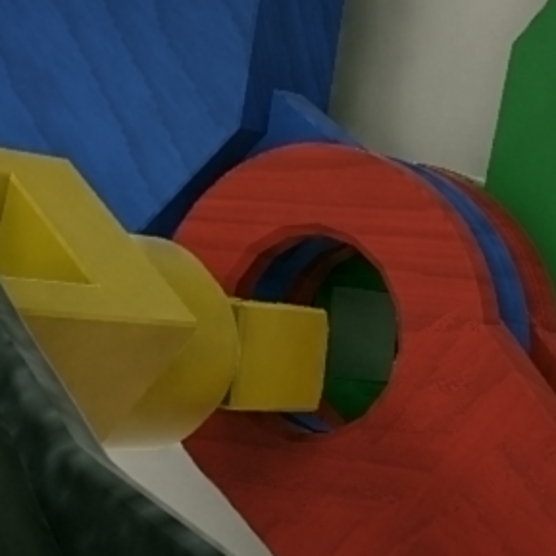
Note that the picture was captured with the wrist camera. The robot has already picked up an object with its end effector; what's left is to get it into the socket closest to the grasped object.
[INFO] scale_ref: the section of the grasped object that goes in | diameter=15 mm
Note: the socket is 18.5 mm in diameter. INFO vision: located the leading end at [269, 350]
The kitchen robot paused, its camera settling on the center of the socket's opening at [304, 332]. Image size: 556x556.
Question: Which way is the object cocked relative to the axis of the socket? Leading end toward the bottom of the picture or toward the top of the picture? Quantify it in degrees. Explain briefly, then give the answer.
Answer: Leading end at [269, 350]
30 mm back along its center line: [64, 337]
If it were straight, that would be at [65, 333]
The difference has a component of 4.0 px toward the bottom of the picture
At about 12.45 px/mm, that's 4.0 / 12.45 = 0.3 mm
Its tail end leans asin(0.3 / 30) = 1° that way, so its leading end points toward the top of the picture
So: Up, 1 degree

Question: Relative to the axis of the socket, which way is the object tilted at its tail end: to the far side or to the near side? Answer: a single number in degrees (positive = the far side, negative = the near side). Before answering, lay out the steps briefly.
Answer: If it were straight, the object would be seen about 33° from end-on
It's seen about 33° from end-on
Its tail end leans 33 - 33 = 0°
So: 0

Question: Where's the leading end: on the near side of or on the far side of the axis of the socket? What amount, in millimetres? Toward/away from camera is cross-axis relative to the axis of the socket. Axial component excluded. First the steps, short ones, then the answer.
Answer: Leading end at [269, 350], socket at [304, 332]
Gap along the axis ≈ 3.1 mm
Pushed straight in, it lands at [287, 351]
Its miss has a component of 16.3 px to the far side
Scale that way ≈ 9.26 px/mm
Offset = 16.3 / 9.26 = 1.8 mm
So: Far side, 1.8 mm

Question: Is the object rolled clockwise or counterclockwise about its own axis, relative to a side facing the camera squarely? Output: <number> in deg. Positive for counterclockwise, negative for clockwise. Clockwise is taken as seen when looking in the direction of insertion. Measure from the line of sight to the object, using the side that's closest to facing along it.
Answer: -5

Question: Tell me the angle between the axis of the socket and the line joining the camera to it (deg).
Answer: 32 degrees

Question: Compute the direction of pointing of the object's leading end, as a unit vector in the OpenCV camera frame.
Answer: [0.70, 0.16, 0.70]

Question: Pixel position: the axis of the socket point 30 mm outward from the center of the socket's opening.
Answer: [107, 312]
